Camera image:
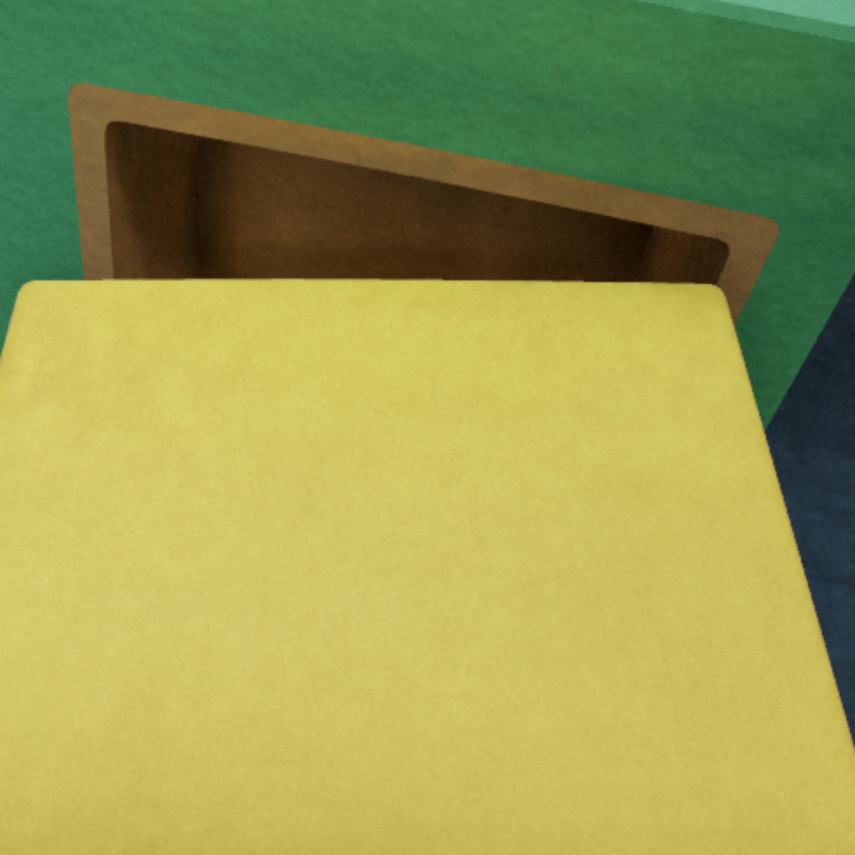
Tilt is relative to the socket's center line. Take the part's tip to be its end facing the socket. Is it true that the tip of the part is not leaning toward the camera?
No

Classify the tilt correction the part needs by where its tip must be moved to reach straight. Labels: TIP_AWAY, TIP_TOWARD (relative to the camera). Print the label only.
TIP_AWAY

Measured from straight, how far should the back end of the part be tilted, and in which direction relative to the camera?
4°, toward the camera

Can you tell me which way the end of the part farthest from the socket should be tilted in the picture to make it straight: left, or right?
Left

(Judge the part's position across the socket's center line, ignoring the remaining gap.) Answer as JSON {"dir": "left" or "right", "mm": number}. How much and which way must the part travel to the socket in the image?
{"dir": "left", "mm": 1.1}

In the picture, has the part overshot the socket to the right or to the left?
It has overshot to the right.

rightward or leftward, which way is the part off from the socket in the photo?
rightward

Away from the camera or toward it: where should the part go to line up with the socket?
Away from it

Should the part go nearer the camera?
No

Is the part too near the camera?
Yes

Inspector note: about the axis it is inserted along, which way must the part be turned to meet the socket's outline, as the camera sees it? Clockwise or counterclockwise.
clockwise
